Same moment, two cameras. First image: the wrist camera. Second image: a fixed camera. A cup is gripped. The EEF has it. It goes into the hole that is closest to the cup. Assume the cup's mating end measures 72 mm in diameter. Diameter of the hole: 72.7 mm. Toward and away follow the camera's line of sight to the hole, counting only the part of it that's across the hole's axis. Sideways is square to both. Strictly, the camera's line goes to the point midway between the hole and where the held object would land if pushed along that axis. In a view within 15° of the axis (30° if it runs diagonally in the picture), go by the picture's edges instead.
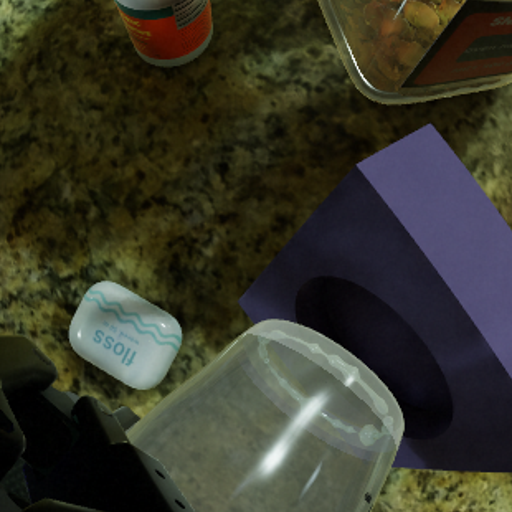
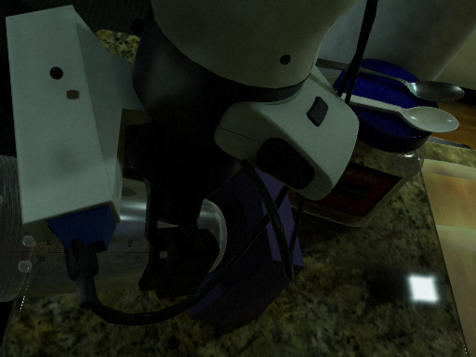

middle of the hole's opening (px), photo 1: (366, 364)
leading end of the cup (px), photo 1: (329, 379)
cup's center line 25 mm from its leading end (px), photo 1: (289, 431)
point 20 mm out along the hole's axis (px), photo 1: (327, 400)
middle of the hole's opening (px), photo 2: (222, 235)
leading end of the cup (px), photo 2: (206, 237)
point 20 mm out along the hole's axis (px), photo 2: (204, 230)
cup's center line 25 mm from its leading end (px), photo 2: (184, 236)
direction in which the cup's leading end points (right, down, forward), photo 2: [0.76, 0.12, 0.63]
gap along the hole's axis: 9.6 mm
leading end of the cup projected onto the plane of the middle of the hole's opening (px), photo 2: (215, 239)
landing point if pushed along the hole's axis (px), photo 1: (347, 363)
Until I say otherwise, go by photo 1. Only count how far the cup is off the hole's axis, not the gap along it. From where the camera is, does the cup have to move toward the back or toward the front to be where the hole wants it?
front
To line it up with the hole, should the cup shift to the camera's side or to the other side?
the camera's side
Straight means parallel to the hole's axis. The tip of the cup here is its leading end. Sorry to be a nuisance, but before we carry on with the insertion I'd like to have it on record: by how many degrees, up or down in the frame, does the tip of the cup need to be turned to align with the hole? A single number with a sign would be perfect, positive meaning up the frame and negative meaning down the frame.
-10°
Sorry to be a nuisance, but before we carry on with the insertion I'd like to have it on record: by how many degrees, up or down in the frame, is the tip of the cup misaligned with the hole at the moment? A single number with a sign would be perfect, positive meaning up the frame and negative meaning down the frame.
+10°
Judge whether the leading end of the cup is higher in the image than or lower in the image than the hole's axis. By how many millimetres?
5.1 mm higher
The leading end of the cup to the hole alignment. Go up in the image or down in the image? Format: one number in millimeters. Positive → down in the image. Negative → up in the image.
5.1
